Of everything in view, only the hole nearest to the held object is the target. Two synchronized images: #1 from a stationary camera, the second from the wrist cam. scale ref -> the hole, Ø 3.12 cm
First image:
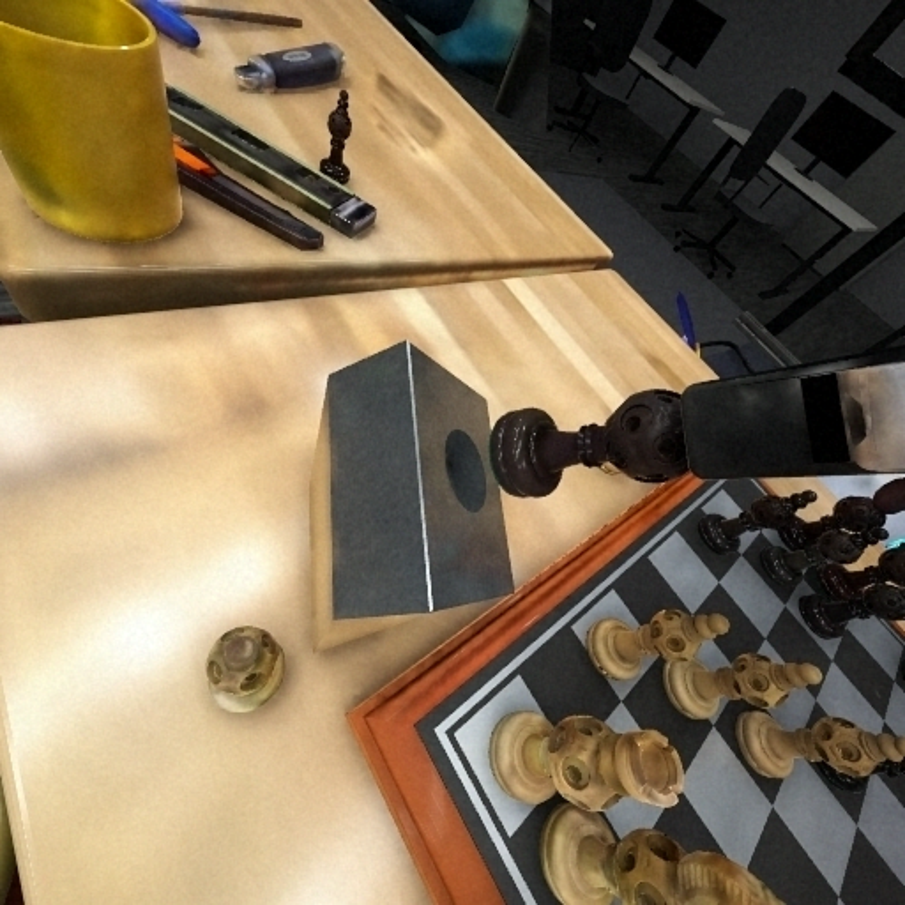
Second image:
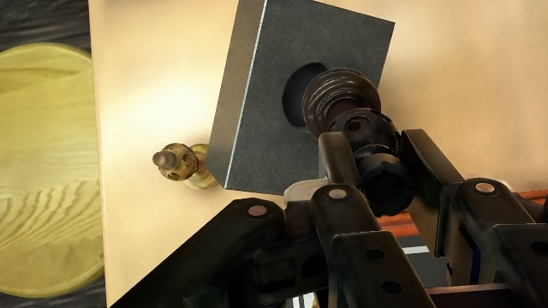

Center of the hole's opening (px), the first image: [467, 470]
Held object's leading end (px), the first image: [515, 454]
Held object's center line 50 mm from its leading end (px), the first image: [670, 435]
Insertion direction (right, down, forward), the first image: [-0.86, 0.24, 0.45]
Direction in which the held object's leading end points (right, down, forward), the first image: [-0.71, 0.10, 0.70]
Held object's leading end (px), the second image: [338, 103]
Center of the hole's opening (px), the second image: [315, 98]
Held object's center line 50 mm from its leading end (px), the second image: [364, 152]
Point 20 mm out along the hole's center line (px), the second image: [336, 107]
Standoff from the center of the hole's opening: 19 mm
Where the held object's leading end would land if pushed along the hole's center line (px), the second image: [319, 95]
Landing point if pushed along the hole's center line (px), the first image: [468, 466]
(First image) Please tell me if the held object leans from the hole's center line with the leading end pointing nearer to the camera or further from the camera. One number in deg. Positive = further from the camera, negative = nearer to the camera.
17
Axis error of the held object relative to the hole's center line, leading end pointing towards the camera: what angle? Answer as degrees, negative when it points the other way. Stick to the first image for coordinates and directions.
-17
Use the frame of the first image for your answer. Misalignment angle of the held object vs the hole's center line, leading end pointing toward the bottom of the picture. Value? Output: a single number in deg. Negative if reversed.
-6
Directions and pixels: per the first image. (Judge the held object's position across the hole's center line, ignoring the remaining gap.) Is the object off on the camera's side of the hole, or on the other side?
the other side
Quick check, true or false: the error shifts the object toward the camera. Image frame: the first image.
False
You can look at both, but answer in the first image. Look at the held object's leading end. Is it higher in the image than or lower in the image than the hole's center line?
Higher
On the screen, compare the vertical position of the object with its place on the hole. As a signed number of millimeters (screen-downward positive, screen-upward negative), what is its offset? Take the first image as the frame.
-1 mm
